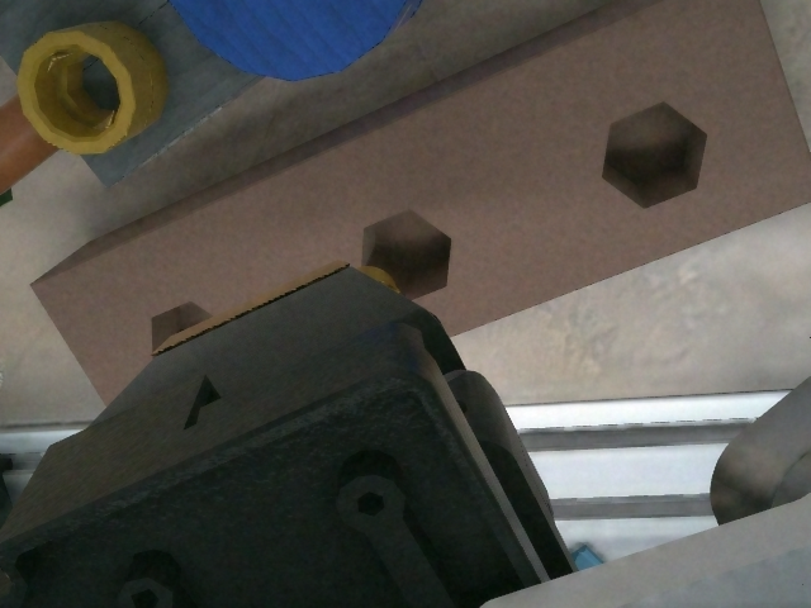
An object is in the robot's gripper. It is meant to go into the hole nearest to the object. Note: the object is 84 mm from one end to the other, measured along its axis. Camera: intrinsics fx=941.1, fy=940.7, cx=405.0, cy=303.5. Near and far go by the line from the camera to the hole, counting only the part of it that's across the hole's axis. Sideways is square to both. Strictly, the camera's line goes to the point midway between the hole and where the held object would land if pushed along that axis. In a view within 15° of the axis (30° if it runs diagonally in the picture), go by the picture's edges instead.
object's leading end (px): (367, 290)
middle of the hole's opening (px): (405, 257)
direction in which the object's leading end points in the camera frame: [0.01, -0.43, 0.90]
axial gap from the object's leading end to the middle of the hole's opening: 36.4 mm
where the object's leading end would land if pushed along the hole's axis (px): (389, 244)
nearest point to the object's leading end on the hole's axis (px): (386, 305)
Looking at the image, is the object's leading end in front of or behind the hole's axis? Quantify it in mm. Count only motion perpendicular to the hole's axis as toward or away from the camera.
in front, 1.8 mm
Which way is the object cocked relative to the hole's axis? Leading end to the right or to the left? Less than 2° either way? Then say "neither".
left
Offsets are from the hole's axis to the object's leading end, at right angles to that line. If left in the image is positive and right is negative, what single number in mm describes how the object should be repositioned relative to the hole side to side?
-5.9 mm
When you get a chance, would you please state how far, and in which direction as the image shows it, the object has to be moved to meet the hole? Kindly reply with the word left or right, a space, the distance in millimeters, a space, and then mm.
right 5.9 mm
